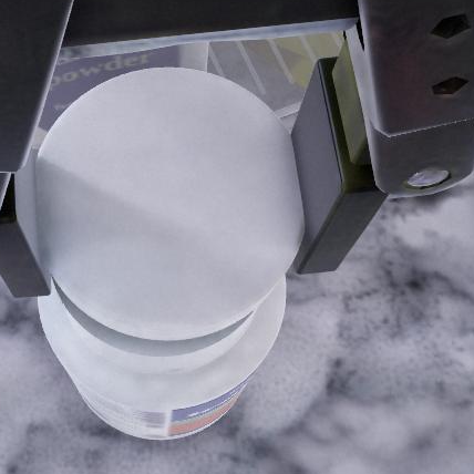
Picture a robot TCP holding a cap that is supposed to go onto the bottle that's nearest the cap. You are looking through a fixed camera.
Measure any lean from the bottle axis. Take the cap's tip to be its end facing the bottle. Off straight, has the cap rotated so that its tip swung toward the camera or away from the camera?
Away from the camera
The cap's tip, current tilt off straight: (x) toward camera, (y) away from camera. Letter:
y
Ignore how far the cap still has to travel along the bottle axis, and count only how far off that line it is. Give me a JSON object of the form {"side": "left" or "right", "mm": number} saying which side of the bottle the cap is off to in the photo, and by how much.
{"side": "right", "mm": 1.0}
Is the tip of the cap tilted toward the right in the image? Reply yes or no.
no
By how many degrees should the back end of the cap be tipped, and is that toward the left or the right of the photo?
2°, toward the left.
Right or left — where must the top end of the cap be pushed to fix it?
It must be pushed to the left.
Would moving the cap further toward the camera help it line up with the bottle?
Yes
